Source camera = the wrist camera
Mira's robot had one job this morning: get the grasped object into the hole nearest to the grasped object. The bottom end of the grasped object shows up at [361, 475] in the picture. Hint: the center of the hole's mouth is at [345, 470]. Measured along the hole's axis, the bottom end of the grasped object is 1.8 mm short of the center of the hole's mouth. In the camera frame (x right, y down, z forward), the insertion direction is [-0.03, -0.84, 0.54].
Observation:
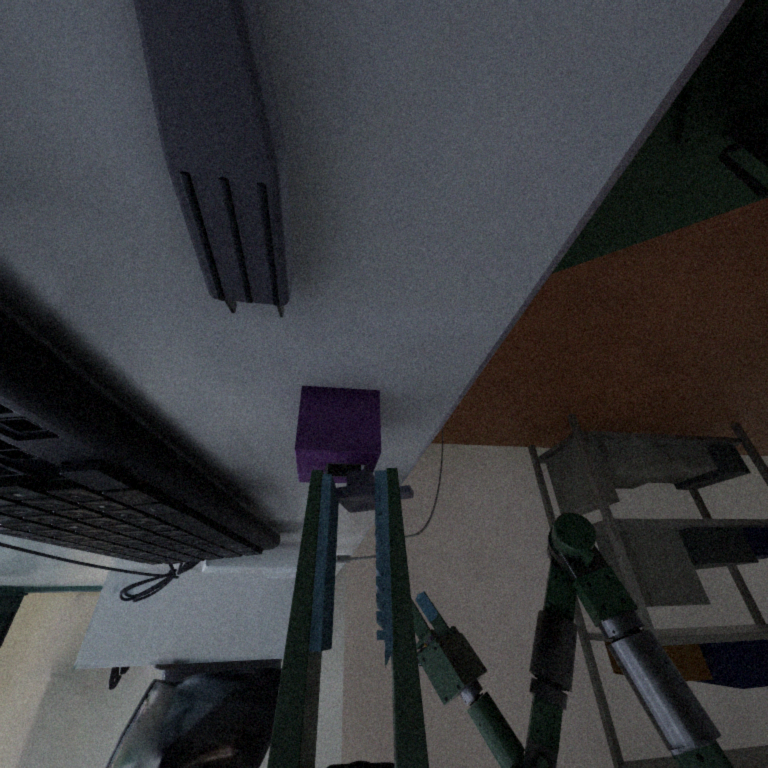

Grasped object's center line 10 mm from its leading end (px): [361, 500]
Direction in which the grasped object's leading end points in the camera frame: [-0.03, -0.78, 0.63]
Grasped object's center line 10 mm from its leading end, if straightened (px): [361, 501]
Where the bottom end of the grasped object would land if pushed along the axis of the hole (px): [361, 470]
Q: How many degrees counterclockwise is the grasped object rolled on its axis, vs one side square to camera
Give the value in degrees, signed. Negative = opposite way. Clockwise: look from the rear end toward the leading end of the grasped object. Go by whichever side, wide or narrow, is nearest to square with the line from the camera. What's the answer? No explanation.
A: 18.1
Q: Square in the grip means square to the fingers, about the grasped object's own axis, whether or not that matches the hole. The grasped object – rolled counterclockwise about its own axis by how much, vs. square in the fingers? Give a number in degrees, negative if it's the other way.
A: 15.0
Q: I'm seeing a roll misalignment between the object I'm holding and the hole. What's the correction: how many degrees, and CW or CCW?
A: 24.2° CW
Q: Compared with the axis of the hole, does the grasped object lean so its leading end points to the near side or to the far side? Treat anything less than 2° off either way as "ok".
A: Far side
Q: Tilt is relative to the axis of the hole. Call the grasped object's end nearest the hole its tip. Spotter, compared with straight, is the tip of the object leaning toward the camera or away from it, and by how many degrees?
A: Away from the camera, 6.2°
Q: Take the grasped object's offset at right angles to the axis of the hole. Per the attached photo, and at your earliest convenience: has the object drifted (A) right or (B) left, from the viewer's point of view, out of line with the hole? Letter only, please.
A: A
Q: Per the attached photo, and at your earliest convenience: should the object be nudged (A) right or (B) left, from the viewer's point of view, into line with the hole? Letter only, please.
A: B
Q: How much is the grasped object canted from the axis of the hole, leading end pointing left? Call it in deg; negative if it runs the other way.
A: -0.6
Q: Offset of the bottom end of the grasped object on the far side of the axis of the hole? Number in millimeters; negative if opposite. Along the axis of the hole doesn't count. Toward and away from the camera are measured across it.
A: 0.1
